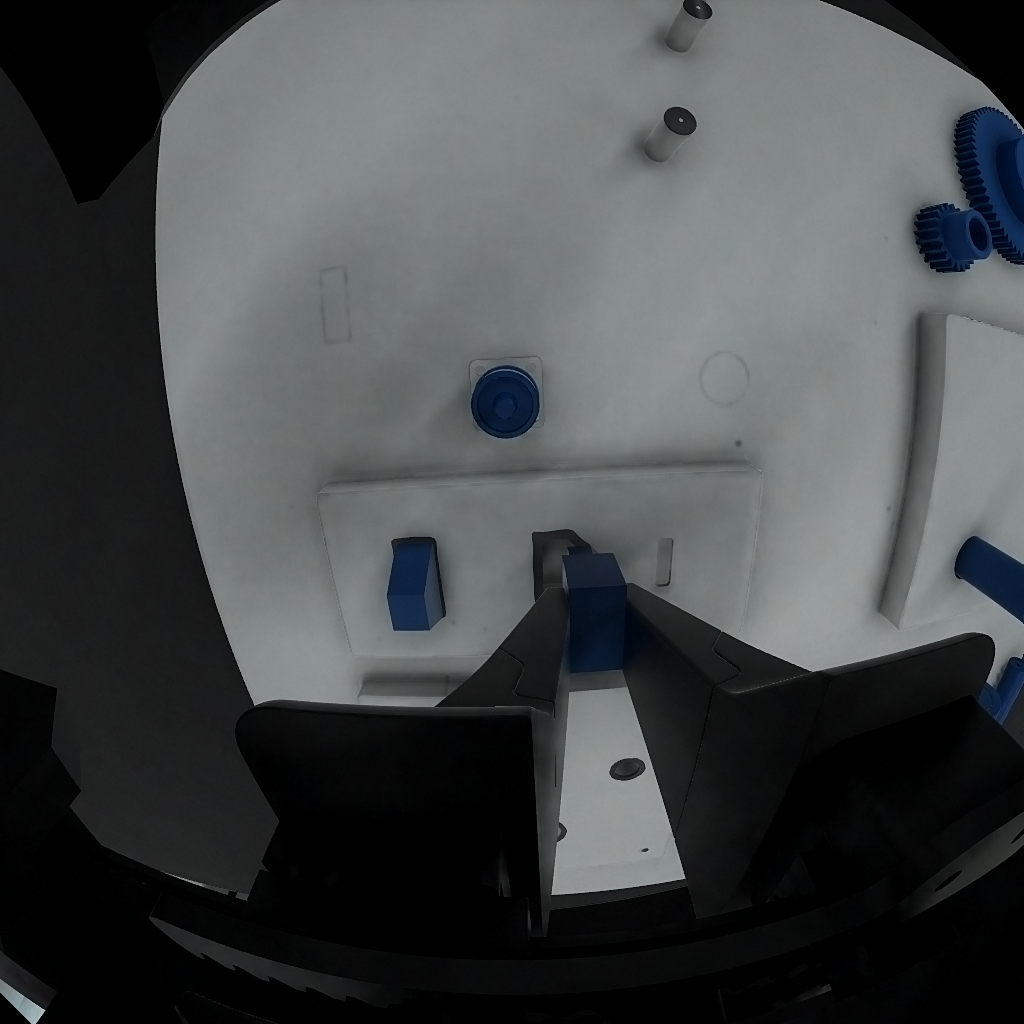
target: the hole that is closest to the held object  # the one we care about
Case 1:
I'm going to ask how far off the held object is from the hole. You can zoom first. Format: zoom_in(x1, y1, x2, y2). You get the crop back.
zoom_in(510, 510, 660, 660)
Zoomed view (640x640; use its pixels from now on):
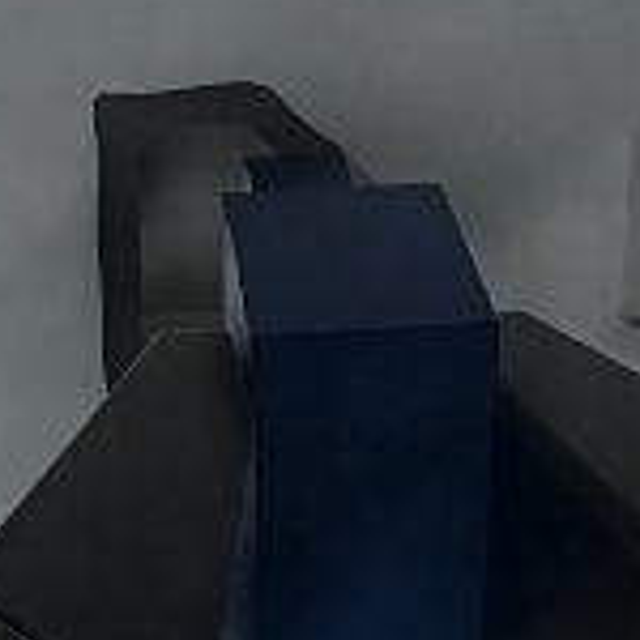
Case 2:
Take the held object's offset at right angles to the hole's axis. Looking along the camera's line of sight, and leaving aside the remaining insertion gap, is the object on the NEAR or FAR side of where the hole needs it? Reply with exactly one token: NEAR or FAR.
FAR
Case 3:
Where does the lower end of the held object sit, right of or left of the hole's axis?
right
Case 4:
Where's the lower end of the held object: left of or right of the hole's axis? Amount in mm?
right, 5.0 mm
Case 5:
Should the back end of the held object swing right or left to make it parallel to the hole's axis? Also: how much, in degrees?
right, 0.5°
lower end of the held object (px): (310, 280)
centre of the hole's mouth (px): (222, 265)
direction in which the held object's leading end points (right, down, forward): [0.02, -0.32, 0.95]
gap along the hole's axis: 1.0 mm
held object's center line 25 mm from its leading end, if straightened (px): (373, 506)
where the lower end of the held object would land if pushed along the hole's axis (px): (308, 273)
